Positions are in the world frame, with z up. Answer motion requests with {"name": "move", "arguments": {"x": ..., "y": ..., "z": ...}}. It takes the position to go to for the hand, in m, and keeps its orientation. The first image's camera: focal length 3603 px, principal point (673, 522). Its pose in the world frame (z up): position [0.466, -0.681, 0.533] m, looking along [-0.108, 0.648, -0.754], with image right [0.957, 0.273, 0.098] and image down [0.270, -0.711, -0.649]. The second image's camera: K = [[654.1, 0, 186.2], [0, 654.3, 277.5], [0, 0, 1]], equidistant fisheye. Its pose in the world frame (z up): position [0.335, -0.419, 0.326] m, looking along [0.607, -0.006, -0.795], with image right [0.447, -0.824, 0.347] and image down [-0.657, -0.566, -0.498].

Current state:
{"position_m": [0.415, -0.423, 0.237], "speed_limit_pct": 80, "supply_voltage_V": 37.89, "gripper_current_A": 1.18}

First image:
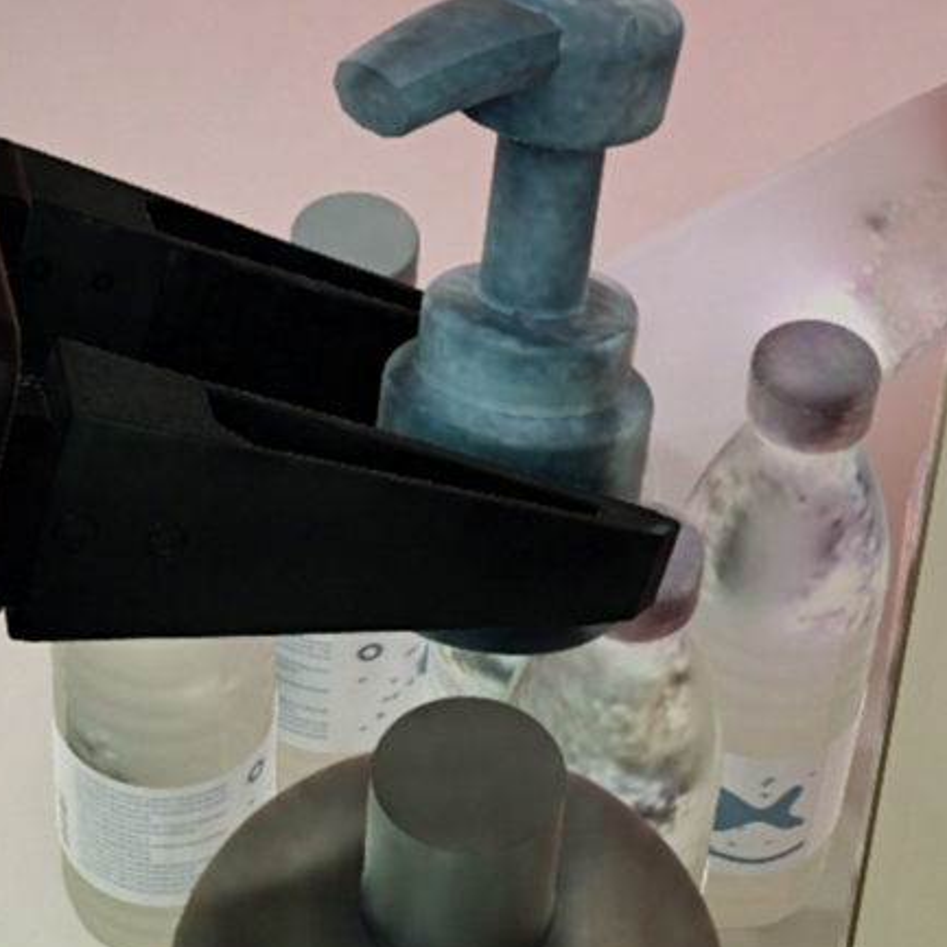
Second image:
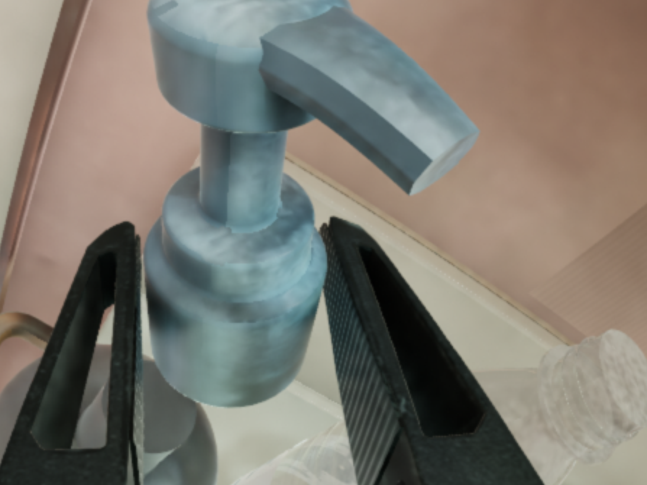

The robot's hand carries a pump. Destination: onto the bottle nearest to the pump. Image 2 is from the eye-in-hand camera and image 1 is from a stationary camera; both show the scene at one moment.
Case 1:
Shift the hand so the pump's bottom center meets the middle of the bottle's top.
{"name": "move", "arguments": {"x": 0.413, "y": -0.420, "z": 0.198}}
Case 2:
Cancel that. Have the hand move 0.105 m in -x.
{"name": "move", "arguments": {"x": 0.310, "y": -0.423, "z": 0.237}}
